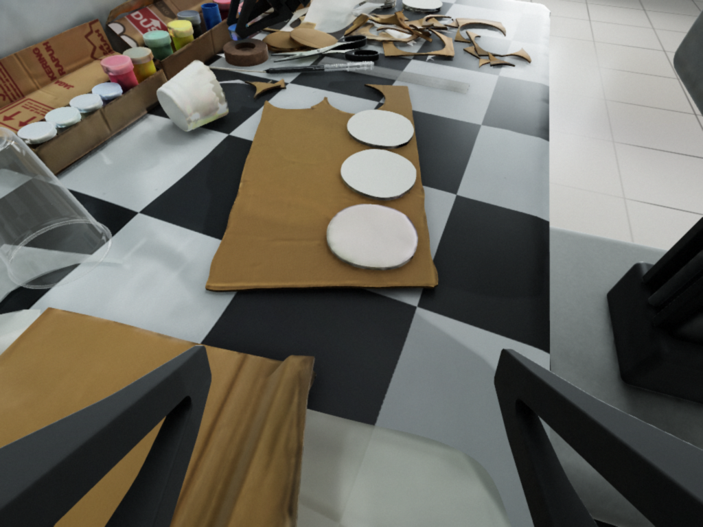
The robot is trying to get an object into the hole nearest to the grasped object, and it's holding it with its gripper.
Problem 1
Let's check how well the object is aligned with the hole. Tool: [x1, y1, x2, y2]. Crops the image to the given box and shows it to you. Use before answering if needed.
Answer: [200, 0, 300, 100]
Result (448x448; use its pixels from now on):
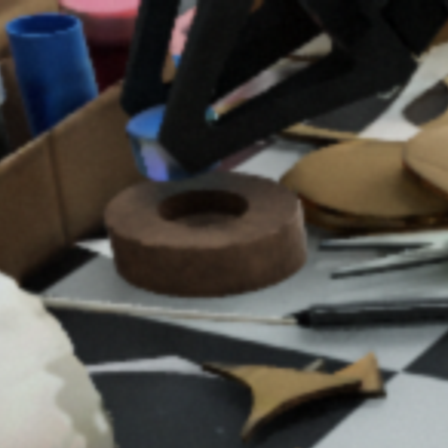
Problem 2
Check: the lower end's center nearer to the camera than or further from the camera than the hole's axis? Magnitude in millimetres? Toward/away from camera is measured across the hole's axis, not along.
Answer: Unclear from this view: probably between 11 mm further and 22 mm further. I'd look again from closer, or from another side.
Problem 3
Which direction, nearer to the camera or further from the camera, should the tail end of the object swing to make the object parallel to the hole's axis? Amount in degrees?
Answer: 2° further
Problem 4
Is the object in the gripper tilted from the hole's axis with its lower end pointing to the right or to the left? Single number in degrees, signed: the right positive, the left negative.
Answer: 6
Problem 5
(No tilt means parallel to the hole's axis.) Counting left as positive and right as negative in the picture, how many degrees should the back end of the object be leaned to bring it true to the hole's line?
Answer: -6°
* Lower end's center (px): [182, 160]
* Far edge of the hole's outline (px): [199, 189]
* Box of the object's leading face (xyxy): [137, 141, 226, 181]
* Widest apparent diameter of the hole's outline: 94 px
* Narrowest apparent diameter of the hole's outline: 36 px
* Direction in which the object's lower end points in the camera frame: [0.07, 0.60, 0.80]
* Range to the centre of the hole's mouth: 63.7 cm
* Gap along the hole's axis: 8 mm
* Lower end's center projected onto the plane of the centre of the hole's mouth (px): [187, 188]
